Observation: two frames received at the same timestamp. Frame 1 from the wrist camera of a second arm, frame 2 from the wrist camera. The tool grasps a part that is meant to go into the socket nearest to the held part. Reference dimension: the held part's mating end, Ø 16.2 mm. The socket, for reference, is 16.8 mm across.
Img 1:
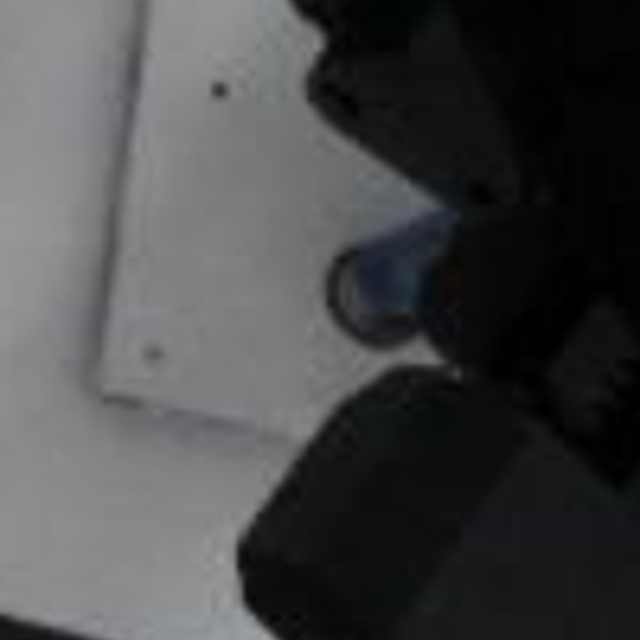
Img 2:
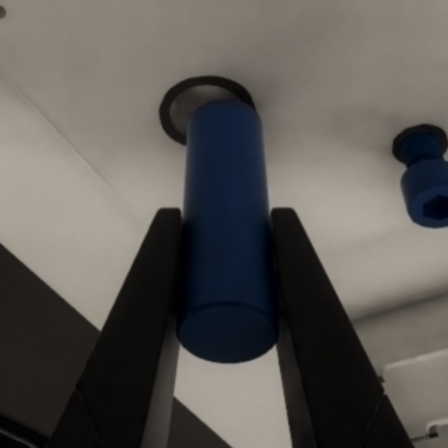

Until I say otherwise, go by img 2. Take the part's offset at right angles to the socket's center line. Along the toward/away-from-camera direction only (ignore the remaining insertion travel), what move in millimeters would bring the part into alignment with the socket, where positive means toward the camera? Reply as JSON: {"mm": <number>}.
{"mm": -1.7}
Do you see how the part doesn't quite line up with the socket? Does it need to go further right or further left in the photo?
It needs to go further left.
